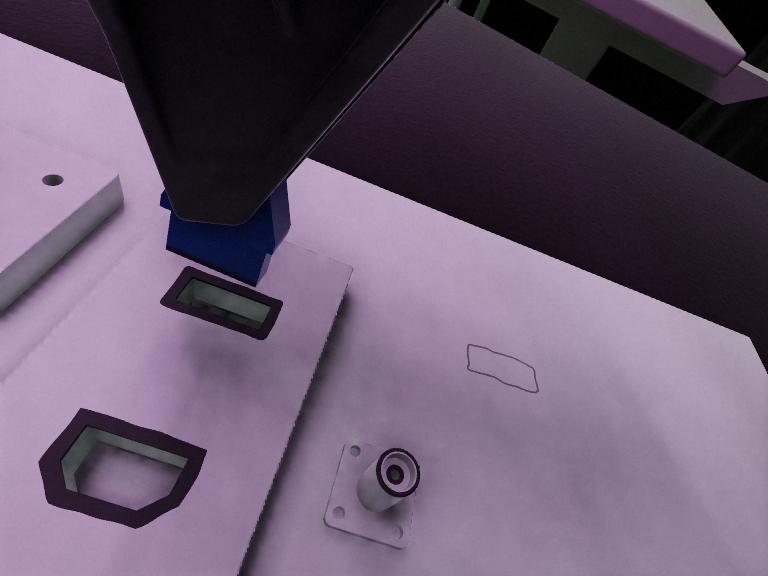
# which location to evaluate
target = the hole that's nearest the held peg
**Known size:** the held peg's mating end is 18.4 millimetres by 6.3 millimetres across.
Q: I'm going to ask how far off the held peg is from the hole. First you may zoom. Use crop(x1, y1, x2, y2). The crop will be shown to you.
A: crop(110, 170, 330, 390)
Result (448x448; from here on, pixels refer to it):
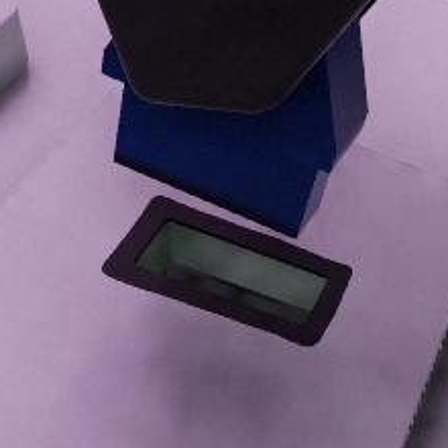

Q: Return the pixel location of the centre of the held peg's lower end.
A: (220, 185)

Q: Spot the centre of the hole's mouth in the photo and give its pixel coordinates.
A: (234, 269)

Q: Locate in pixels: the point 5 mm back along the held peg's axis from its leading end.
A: (230, 145)

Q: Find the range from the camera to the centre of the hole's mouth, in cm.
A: 9.9 cm

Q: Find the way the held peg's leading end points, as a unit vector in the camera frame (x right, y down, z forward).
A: [-0.41, 0.73, 0.55]

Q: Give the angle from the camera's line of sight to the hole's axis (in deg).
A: 34.9

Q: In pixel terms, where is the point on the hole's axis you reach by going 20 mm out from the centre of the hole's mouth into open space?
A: (236, 147)

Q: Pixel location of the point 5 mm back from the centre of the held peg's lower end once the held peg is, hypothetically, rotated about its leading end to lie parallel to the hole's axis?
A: (220, 150)

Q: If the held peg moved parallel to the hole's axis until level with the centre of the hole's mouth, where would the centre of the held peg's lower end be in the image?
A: (221, 263)

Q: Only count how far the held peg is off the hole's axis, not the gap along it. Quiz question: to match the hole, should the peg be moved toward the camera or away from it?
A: Toward it

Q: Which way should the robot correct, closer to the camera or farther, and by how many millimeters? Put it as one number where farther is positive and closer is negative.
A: -1.0 mm

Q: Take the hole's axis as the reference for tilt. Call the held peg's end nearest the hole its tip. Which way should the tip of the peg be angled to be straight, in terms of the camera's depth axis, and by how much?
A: Away from the camera, 11.2°

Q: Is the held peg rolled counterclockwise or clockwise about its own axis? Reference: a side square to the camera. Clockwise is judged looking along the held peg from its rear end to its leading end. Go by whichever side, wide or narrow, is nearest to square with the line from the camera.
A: Clockwise

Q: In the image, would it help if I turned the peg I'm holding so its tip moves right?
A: Yes

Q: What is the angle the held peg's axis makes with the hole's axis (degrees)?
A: 14.9
